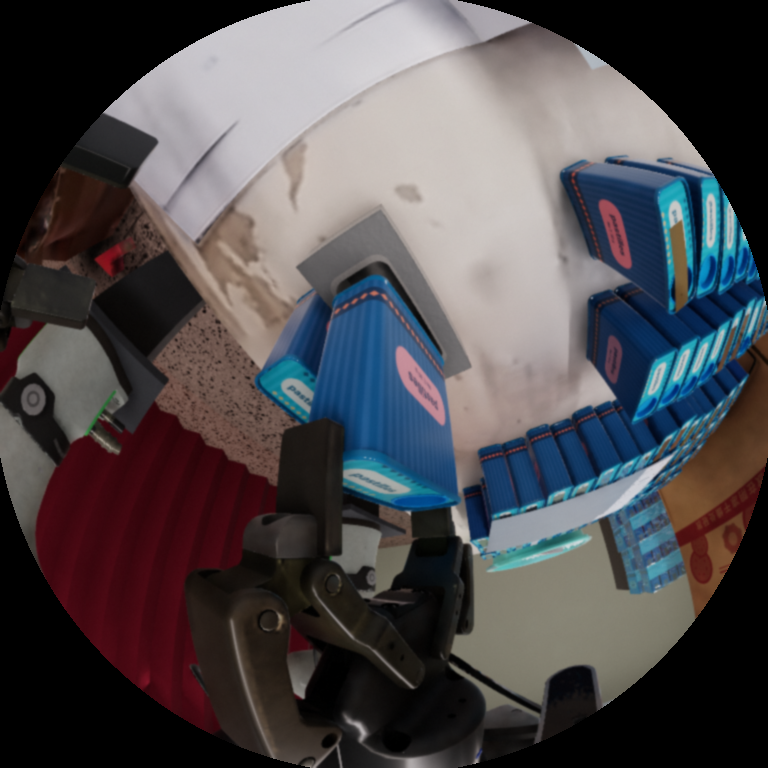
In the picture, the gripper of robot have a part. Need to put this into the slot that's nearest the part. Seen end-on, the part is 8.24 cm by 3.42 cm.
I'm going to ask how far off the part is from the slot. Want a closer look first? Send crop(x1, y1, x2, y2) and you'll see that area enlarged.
crop(190, 100, 600, 510)
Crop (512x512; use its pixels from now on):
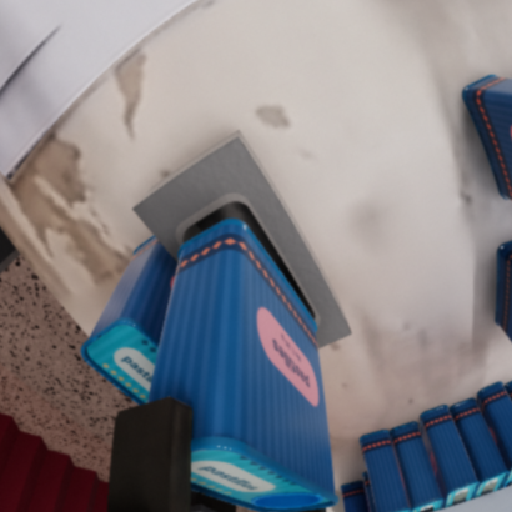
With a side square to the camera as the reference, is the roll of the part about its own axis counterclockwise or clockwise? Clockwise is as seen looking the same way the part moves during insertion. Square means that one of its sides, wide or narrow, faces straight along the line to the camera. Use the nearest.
counterclockwise
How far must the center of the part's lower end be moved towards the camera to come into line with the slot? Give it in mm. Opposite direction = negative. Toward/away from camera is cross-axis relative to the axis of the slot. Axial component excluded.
-2
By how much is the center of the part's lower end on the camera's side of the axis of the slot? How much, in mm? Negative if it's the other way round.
2
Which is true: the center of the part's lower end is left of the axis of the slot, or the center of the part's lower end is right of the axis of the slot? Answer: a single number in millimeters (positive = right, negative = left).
0
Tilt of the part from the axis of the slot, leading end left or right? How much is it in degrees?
right, 1.8°
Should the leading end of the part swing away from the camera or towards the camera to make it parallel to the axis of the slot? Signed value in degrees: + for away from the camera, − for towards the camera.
9.8
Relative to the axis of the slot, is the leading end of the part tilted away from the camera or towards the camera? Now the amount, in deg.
towards, 9.8°
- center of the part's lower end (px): (254, 292)
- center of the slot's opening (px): (254, 280)
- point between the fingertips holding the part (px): (244, 414)
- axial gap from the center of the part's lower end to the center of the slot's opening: 14 mm
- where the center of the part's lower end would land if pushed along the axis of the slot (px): (253, 278)
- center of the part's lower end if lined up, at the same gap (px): (255, 295)
